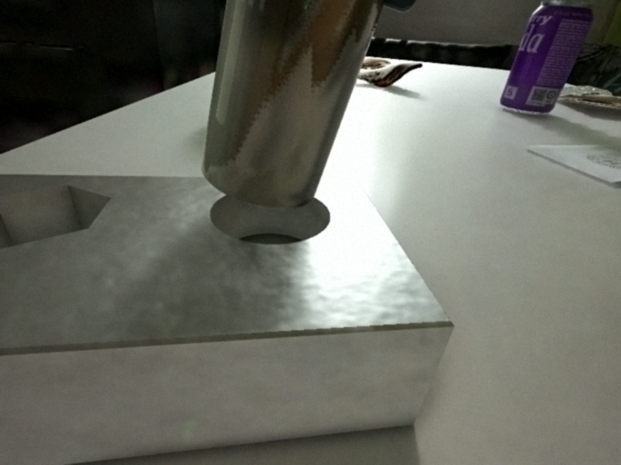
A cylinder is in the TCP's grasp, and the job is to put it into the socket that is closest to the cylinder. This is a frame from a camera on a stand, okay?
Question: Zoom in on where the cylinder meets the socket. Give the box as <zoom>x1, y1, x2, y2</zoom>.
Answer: <zoom>110, 0, 440, 330</zoom>
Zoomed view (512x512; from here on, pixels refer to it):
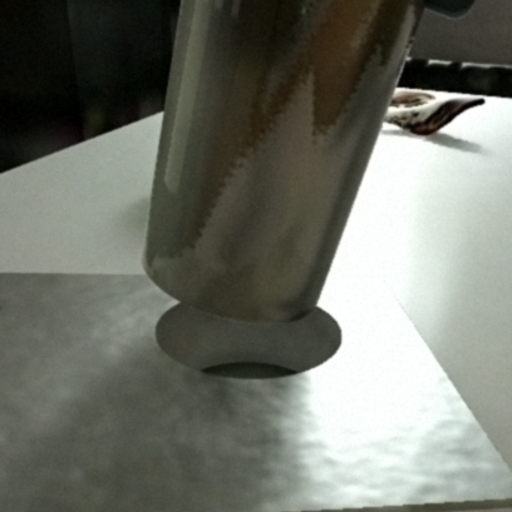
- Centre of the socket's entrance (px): (250, 328)
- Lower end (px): (232, 277)
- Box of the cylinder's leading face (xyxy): [140, 237, 316, 326]
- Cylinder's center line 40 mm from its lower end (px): (297, 32)
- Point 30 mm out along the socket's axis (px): (254, 154)
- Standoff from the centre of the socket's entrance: 7.5 mm
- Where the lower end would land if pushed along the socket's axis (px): (232, 315)
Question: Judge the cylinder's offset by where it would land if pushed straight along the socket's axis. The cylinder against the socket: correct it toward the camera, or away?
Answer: toward the camera
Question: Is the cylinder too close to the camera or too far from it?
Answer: Too far
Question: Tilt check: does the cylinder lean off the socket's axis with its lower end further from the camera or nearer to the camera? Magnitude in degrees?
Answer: Further, 3°
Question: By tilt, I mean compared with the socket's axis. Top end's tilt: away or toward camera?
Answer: toward
